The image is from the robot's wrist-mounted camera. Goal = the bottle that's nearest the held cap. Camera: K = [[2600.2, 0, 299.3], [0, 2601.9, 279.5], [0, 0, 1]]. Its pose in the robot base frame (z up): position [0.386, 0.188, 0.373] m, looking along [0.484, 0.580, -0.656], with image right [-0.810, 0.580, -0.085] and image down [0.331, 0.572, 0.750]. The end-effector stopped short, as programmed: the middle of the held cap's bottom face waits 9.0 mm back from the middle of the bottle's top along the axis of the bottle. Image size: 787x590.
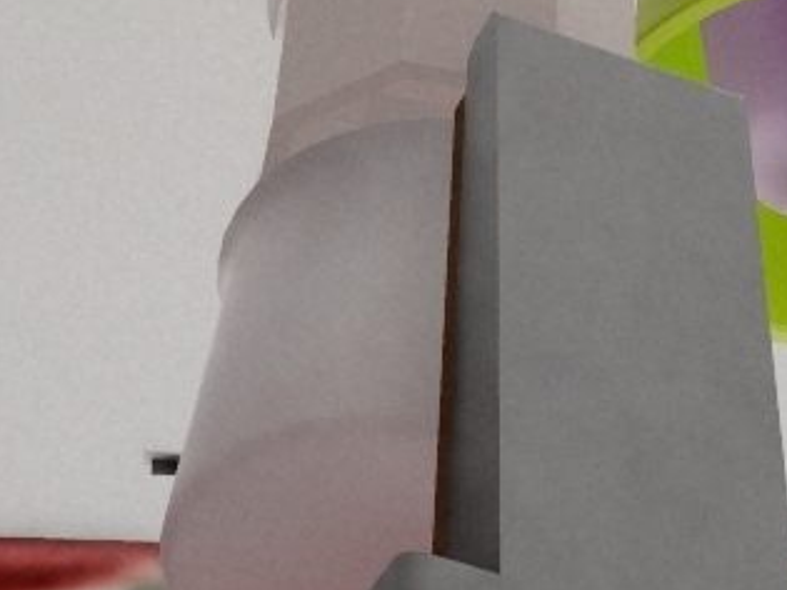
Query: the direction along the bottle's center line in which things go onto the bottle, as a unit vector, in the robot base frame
[0.00, 0.00, -1.00]

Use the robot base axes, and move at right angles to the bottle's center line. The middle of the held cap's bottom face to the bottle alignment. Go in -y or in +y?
-y

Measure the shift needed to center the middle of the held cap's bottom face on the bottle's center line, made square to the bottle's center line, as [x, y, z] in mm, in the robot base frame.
[2.0, -1.5, 0.0]

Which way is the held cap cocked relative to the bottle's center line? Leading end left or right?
Right

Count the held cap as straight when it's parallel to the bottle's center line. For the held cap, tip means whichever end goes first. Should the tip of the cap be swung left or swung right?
It should be swung left.

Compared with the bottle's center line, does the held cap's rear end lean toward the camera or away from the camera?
Toward

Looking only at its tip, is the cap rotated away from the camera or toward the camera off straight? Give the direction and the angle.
Away from the camera, 2.5°

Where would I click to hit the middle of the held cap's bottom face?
(472, 311)

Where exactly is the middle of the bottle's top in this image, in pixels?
(438, 200)

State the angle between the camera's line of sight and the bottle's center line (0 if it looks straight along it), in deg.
47.0°

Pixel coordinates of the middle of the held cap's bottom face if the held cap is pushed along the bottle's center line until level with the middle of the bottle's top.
(478, 203)

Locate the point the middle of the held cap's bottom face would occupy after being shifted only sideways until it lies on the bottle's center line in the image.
(431, 308)

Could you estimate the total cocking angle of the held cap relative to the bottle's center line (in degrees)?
5.7°
